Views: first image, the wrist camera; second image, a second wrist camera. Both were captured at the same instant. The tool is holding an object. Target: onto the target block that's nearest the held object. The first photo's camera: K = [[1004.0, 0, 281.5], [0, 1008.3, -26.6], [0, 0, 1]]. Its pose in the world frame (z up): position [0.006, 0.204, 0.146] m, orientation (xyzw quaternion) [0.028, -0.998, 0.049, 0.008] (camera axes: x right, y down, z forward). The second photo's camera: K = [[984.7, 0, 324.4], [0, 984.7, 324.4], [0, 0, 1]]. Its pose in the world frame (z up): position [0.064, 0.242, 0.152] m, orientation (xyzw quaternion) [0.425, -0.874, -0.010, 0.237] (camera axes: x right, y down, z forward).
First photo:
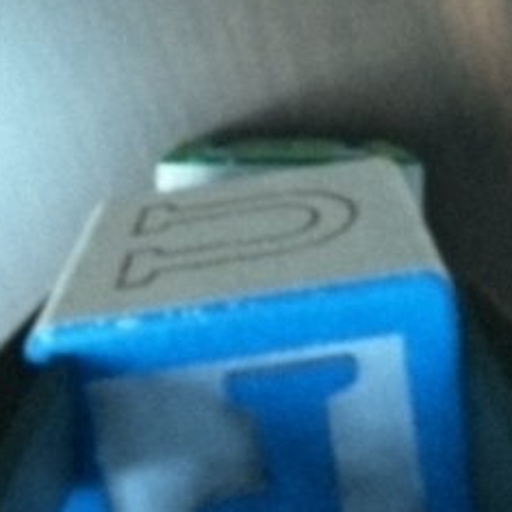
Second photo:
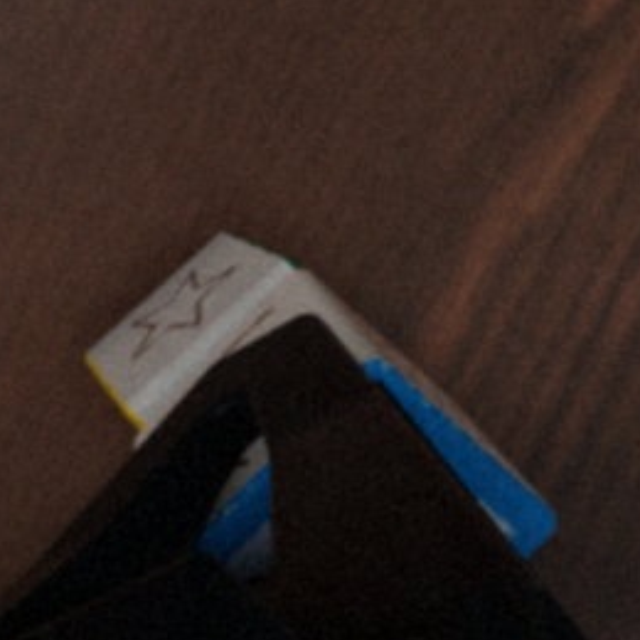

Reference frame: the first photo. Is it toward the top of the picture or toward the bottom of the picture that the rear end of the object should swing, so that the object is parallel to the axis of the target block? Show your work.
Leading end at (267, 320)
30 mm back along its center line: (267, 505)
If it were straight, that would be at (269, 424)
The difference has a component of 83.8 px toward the bottom of the picture
At about 14.71 px/mm, that's 83.8 / 14.71 = 5.7 mm
Its rear end leans asin(5.7 / 30) = 11° that way, so its leading end points toward the top of the picture
So: Up
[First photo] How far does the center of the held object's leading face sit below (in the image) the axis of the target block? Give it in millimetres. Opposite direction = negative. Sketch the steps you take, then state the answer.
Leading end at (267, 320), target block at (289, 296)
Gap along the axis ≈ 11.5 mm
Pushed straight on, it lands at (266, 295)
Its miss has a component of 0.9 px toward the top of the picture
Scale that way ≈ 9.17 px/mm
Offset = 0.9 / 9.17 = 0.1 mm
So: -0.1
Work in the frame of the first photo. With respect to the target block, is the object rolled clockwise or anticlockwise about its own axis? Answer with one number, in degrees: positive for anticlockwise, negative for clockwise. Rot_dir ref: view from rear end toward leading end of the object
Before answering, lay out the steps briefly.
Across its leading end, its midline runs from (117, 343) to (416, 298)
Matched to the target block, that would run from (115, 320) to (418, 320)
So it's rolled about 9° anticlockwise
So: 9
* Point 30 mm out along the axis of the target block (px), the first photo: (299, 376)
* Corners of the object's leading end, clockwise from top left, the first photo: (92, 197), (395, 151), (436, 440), (142, 485)
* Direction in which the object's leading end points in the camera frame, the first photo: [-0.02, -0.09, 1.00]
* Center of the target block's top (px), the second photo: (277, 409)
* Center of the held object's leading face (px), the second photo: (298, 422)
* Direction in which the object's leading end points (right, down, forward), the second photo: [-0.26, -0.34, 0.90]
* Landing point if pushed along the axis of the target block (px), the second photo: (266, 396)
